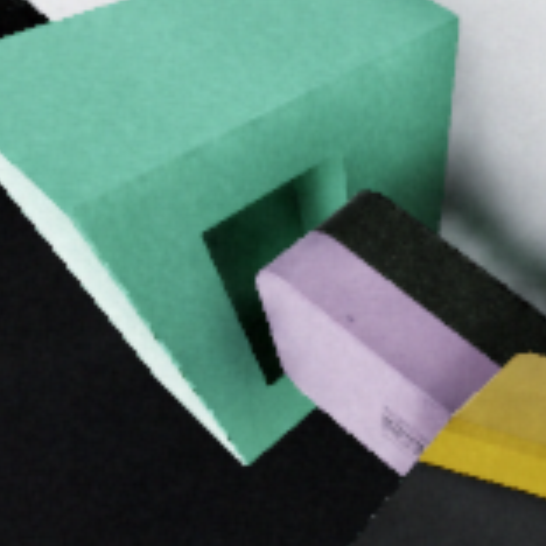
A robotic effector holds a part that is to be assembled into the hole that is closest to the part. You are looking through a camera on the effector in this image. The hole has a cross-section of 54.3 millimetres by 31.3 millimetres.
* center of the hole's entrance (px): [300, 285]
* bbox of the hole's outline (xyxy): [199, 149, 359, 387]
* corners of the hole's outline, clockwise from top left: [199, 232], [341, 149], [359, 316], [268, 387]
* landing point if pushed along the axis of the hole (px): [304, 280]
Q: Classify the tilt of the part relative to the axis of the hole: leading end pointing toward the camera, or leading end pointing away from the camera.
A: toward
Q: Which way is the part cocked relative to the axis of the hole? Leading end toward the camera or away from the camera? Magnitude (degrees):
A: toward, 6.2 degrees
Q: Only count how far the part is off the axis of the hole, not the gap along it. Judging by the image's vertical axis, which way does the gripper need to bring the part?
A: Down
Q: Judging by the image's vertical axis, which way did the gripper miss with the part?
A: Up
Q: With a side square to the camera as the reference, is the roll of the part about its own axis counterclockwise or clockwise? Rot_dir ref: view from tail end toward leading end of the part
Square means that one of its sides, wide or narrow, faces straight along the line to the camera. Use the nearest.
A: clockwise
